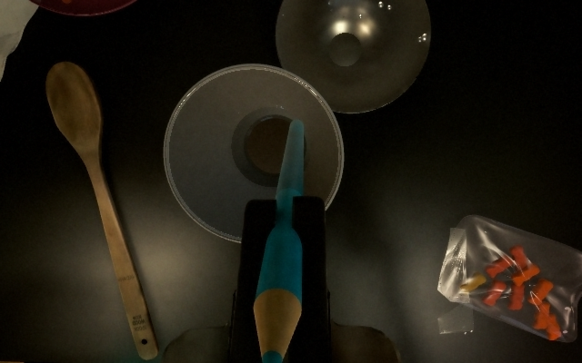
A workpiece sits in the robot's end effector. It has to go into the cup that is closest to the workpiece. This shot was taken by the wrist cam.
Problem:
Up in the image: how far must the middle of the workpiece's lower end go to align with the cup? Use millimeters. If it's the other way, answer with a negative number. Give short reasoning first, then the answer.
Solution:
Leading end at [296, 125], cup at [252, 156]
Gap along the axis ≈ 3.6 mm
Pushed straight in, it lands at [297, 126]
Its miss has a component of 31.0 px up in the image
Scale that way ≈ 1.87 px/mm
Offset = 31.0 / 1.87 = 16.6 mm
Final answer: -16.6
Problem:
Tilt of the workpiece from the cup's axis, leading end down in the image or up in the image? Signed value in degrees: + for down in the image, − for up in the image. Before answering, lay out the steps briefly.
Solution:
Leading end at [296, 125]
50 mm back along its center line: [294, 147]
If it were straight, that would be at [294, 124]
The difference has a component of 22.5 px down in the image
At about 2.48 px/mm, that's 22.5 / 2.48 = 9.1 mm
Its rear end leans asin(9.1 / 50) = 10° that way, so its leading end points up in the image
Final answer: -10
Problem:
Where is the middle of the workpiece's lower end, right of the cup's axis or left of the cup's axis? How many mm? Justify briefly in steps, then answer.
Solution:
Leading end at [296, 125], cup at [252, 156]
Gap along the axis ≈ 3.6 mm
Pushed straight in, it lands at [297, 126]
Its miss has a component of 44.3 px right
Scale that way ≈ 1.86 px/mm
Offset = 44.3 / 1.86 = 23.8 mm
Final answer: Right, 23.8 mm
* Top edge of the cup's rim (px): [251, 67]
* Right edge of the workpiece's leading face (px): [303, 125]
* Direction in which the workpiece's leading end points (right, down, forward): [0.03, -0.30, 0.95]
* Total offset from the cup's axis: 29.0 mm
